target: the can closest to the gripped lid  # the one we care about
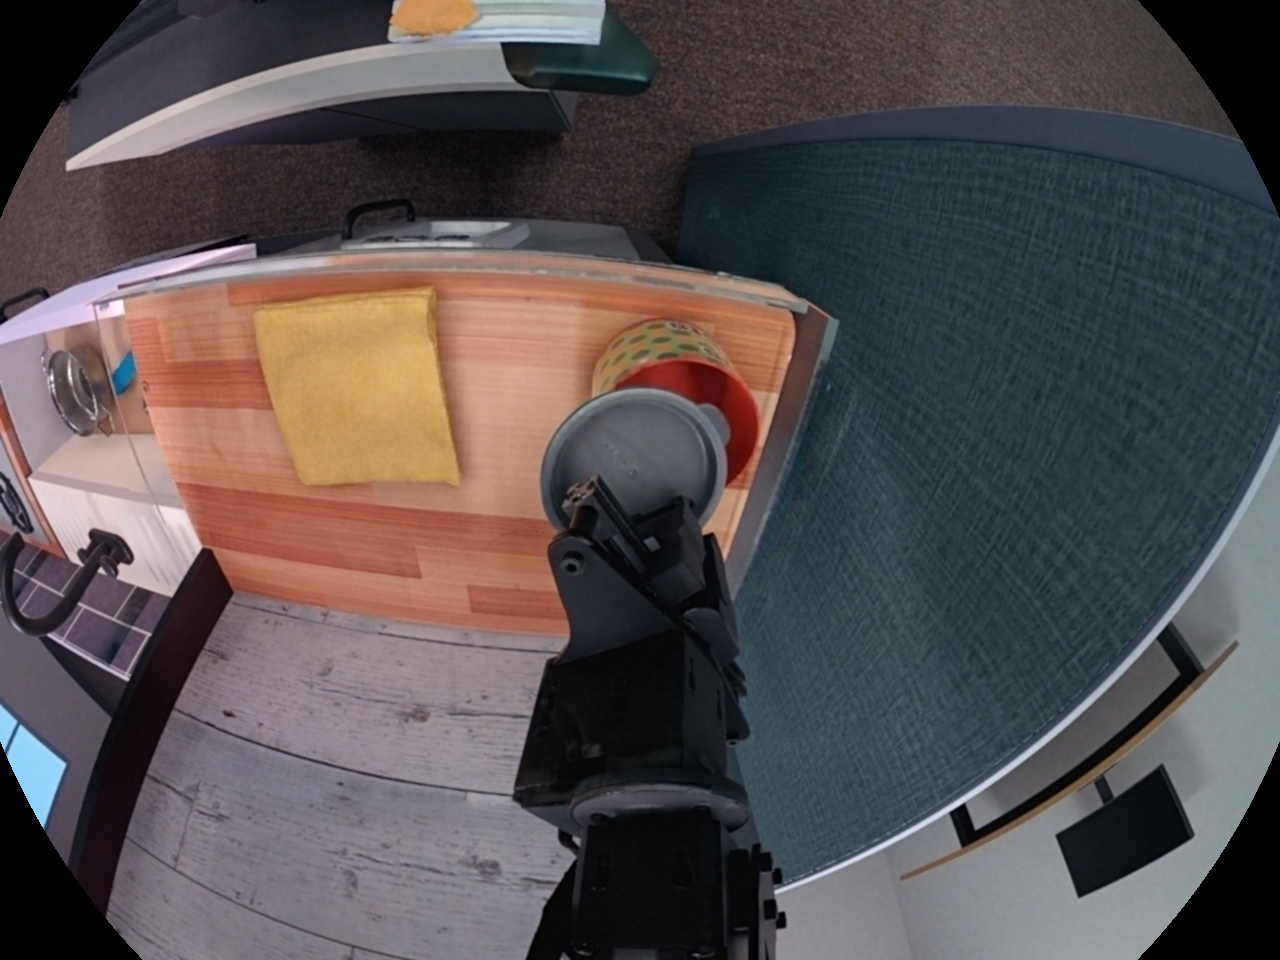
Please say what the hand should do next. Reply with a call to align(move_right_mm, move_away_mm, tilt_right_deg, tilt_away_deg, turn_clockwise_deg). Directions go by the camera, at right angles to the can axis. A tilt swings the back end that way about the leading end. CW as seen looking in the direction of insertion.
align(18.3, -3.6, -11, 9, 0)
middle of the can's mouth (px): (677, 438)
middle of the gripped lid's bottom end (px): (633, 474)
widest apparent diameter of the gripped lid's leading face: 157 px
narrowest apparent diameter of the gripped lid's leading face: 140 px
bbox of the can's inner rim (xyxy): [594, 360, 757, 504]
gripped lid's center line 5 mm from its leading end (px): (636, 480)
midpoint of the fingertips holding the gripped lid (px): (673, 530)
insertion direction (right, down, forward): [-0.07, -0.57, 0.82]
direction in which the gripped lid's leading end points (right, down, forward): [-0.23, -0.40, 0.89]
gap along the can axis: 12.6 mm
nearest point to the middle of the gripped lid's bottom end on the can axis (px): (682, 456)
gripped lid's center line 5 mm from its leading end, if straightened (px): (634, 483)
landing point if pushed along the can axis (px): (631, 456)
